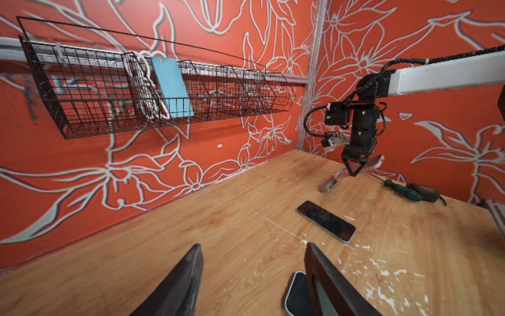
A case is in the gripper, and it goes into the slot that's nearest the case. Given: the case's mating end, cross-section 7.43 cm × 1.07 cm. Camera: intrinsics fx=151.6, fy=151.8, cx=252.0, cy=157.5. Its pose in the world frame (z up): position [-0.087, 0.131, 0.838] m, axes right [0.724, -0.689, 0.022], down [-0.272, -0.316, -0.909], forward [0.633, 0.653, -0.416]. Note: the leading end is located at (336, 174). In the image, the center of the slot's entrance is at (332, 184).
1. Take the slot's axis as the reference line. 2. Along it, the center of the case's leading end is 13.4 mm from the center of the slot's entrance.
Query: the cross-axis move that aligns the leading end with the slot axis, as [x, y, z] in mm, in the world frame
[-22.2, -14.2, -25.1]

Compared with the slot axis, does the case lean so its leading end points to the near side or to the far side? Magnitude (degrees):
12 deg to the far side

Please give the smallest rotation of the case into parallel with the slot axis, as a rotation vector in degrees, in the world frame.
[15, 4, 6]

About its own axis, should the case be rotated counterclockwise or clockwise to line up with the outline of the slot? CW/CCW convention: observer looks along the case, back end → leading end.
clockwise

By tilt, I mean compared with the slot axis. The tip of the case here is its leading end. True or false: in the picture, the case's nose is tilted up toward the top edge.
False

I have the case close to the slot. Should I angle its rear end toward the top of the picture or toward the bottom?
Bottom

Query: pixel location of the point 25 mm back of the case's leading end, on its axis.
(342, 172)

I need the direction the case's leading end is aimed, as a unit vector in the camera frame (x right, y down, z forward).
[-0.41, 0.38, 0.83]

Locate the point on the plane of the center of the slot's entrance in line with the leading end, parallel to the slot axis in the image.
(332, 175)
